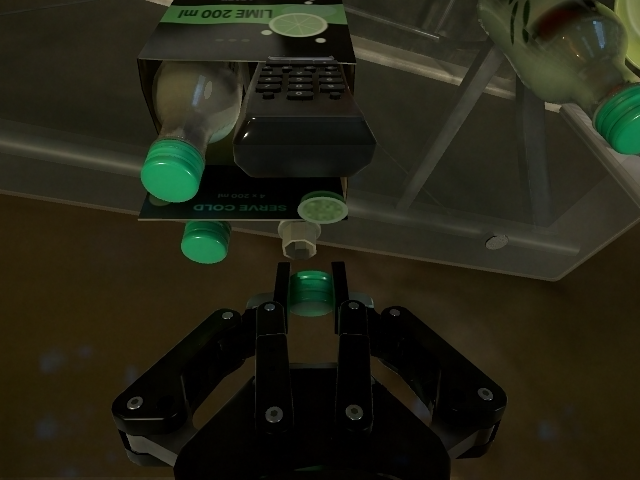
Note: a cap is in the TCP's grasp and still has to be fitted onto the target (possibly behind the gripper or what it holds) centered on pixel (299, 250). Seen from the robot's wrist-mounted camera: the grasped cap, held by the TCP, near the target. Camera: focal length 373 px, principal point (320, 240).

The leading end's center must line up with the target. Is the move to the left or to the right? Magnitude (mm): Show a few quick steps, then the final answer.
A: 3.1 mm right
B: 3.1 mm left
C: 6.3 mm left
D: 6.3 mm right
Leading end at (310, 280), target at (299, 250)
Gap along the axis ≈ 18.6 mm
Pushed straight on, it lands at (310, 253)
Its miss has a component of 10.9 px to the right
Scale that way ≈ 1.72 px/mm
Offset = 10.9 / 1.72 = 6.3 mm
So: C

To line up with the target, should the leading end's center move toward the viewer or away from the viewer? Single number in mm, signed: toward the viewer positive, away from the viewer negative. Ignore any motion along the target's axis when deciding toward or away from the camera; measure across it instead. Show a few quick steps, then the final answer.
Leading end at (310, 280), target at (299, 250)
Gap along the axis ≈ 18.6 mm
Pushed straight on, it lands at (310, 253)
Its miss has a component of 3.8 px away from the viewer
Scale that way ≈ 1.06 px/mm
Offset = 3.8 / 1.06 = 3.6 mm
So: 3.6

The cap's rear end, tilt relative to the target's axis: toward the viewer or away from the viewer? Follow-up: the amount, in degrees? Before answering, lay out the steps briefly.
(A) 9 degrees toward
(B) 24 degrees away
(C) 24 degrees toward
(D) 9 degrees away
If it were straight, the cap would be seen about 56° from end-on
It's seen about 65° from end-on
Its rear end leans 65 - 56 = 9° away from the viewer, so its leading end points toward the viewer
So: D
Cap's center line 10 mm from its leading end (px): (311, 297)
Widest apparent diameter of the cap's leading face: 46 px
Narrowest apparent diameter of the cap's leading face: 20 px
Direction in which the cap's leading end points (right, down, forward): [-0.02, -0.85, 0.52]
